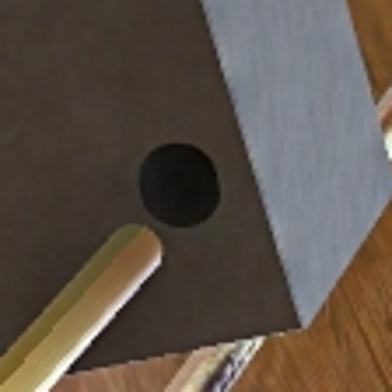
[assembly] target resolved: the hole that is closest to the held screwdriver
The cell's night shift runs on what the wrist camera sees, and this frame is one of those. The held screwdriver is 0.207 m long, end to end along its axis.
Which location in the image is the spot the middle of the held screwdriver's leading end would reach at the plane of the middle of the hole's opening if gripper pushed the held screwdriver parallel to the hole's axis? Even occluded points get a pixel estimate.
(181, 192)
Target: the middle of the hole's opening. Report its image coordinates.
(178, 185)
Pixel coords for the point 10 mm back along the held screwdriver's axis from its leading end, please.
(85, 299)
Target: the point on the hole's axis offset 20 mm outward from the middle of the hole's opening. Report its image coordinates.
(100, 284)
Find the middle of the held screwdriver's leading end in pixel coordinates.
(138, 246)
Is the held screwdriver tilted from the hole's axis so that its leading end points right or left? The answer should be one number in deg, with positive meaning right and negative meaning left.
6
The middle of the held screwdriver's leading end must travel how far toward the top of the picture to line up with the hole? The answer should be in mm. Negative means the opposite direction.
0.6
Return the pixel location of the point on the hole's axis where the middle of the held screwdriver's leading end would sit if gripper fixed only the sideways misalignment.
(136, 239)
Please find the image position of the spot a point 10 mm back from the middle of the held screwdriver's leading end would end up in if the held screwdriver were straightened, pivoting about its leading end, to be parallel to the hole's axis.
(98, 298)
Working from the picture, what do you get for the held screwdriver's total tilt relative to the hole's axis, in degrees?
7°
